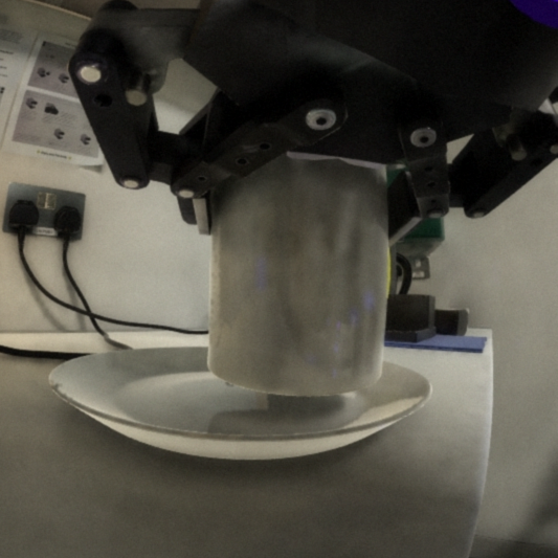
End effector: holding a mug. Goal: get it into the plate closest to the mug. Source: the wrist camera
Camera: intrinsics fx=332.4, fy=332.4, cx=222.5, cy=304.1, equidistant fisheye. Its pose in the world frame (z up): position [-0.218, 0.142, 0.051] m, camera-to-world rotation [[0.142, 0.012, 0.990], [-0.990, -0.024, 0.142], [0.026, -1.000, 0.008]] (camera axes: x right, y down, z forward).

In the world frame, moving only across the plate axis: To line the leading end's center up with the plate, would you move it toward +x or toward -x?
+x
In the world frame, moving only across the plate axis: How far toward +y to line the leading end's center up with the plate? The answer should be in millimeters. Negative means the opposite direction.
26
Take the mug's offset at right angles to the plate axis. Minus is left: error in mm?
26 mm
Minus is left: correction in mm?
-26 mm
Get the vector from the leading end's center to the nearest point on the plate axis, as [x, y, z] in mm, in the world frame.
[12.9, 26.5, 0.0]
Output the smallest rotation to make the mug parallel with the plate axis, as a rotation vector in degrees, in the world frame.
[0, 5, 0]
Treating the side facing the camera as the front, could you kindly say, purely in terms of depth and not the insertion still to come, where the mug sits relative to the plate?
In front of it
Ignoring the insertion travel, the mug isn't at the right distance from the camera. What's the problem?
It's too close to the camera.
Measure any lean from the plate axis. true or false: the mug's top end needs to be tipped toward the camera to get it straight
false
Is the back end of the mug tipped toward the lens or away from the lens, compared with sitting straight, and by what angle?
Toward the lens, 5°
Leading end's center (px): (294, 367)
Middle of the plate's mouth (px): (241, 368)
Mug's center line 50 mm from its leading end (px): (299, 260)
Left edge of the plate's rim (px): (84, 356)
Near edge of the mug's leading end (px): (302, 397)
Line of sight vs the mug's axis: 75 deg
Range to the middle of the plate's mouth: 17.3 cm
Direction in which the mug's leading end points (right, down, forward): [-0.02, 1.00, 0.08]
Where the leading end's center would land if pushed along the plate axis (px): (294, 375)
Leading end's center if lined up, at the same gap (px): (241, 361)
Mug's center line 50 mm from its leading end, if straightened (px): (297, 261)
